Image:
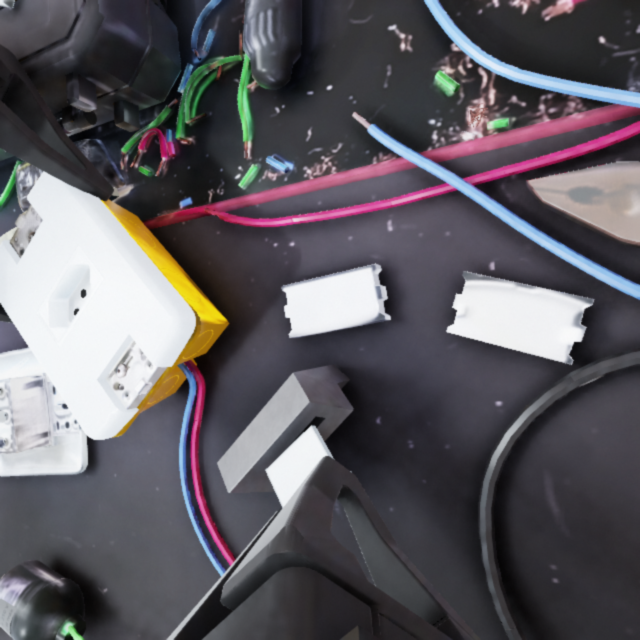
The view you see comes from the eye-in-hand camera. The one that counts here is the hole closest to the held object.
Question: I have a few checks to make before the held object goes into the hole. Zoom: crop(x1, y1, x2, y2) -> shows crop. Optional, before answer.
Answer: crop(190, 350, 350, 510)
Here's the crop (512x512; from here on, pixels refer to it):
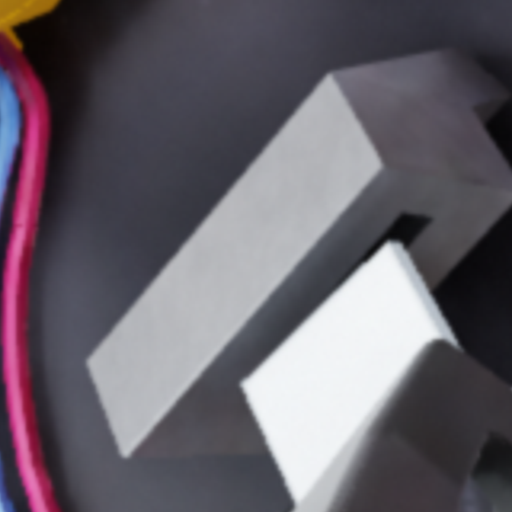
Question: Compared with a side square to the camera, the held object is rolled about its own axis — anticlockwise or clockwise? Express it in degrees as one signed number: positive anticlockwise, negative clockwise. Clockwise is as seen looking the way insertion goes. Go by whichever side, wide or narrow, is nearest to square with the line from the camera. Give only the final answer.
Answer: 34
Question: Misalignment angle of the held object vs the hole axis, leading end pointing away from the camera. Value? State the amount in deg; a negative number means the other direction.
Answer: -5
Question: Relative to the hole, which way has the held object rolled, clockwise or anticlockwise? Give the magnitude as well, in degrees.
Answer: 3 degrees clockwise
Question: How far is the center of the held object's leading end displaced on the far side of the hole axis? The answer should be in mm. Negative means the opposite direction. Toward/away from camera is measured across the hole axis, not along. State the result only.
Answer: -6.6
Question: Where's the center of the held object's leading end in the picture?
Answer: [319, 314]
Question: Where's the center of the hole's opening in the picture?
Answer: [343, 298]
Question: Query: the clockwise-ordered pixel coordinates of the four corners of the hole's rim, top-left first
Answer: [402, 212], [434, 217], [288, 378], [254, 377]
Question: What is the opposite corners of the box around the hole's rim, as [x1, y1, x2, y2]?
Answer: [254, 212, 434, 378]
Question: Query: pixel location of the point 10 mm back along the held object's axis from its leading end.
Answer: [356, 386]
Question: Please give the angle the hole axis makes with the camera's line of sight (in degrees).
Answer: 61
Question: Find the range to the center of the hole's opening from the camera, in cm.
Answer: 19.7 cm
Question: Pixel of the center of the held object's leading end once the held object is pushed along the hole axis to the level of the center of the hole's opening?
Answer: [306, 288]
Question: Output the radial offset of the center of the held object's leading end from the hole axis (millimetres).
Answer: 7.5
